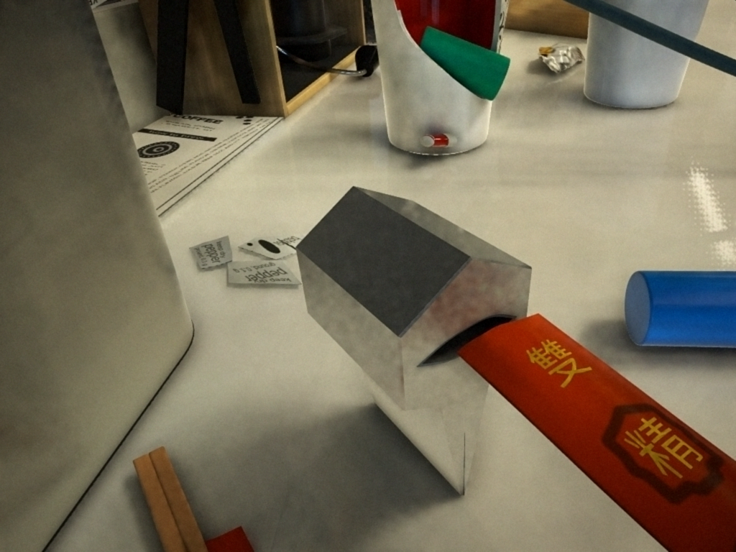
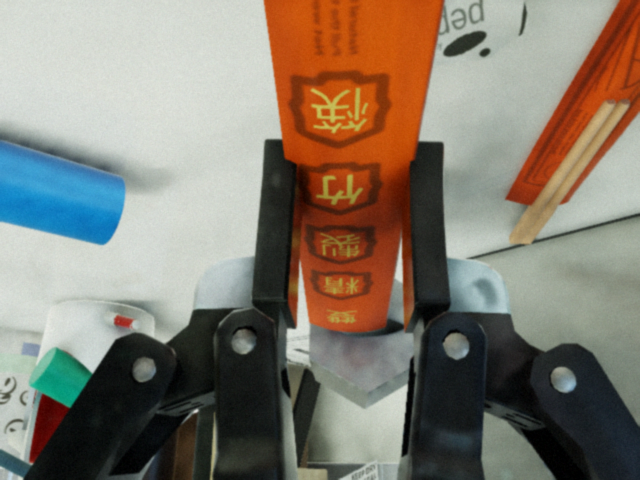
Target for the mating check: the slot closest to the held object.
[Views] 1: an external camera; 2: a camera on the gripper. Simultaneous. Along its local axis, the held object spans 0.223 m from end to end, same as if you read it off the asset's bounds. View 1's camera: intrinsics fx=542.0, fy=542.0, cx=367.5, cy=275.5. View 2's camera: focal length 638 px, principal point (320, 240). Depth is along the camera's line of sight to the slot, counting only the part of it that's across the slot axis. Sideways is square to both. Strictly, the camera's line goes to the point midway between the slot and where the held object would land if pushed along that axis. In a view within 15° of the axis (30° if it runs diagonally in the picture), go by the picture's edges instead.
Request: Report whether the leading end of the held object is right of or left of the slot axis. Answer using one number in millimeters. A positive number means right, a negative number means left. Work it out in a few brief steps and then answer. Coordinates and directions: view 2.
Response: Leading end at (347, 325), slot at (367, 325)
Gap along the axis ≈ 2.3 mm
Pushed straight in, it lands at (347, 327)
Its miss has a component of 19.6 px left
Scale that way ≈ 2.82 px/mm
Offset = 19.6 / 2.82 = 7.0 mm
=> -7.0

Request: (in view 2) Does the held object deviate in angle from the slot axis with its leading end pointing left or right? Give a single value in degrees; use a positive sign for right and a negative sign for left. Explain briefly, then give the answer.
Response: Leading end at (347, 325)
50 mm back along its center line: (348, 266)
If it were straight, that would be at (347, 284)
The difference has a component of 1.6 px right
At about 3.57 px/mm, that's 1.6 / 3.57 = 0.4 mm
Its rear end leans asin(0.4 / 50) = 0° that way
=> 0

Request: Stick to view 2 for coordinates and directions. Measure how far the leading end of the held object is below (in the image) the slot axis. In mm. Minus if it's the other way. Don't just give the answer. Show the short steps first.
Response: Leading end at (347, 325), slot at (367, 325)
Gap along the axis ≈ 2.3 mm
Pushed straight in, it lands at (347, 327)
Its miss has a component of 1.2 px down in the image
Scale that way ≈ 2.77 px/mm
Offset = 1.2 / 2.77 = 0.4 mm
=> +0.4

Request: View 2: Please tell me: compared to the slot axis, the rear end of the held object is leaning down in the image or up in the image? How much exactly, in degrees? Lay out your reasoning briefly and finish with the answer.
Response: Leading end at (347, 325)
50 mm back along its center line: (348, 266)
If it were straight, that would be at (347, 284)
The difference has a component of 17.8 px up in the image
At about 3.4 px/mm, that's 17.8 / 3.4 = 5.2 mm
Its rear end leans asin(5.2 / 50) = 6° that way, so its leading end points down in the image
=> 6 degrees up
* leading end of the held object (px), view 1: (497, 330)
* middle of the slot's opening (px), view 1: (469, 338)
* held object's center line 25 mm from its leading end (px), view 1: (579, 399)
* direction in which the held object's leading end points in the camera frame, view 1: [-0.55, -0.53, 0.65]
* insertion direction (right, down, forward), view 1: [-0.55, -0.44, 0.71]
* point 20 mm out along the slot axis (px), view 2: (368, 311)
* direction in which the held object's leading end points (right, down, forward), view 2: [0.03, 0.45, 0.89]
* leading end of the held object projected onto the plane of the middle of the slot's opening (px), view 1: (490, 325)

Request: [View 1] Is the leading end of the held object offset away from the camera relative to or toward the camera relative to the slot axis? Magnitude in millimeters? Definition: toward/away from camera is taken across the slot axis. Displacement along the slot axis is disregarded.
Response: 4.0 mm away

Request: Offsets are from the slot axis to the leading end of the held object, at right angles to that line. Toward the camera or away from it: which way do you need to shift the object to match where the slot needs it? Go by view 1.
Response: Toward
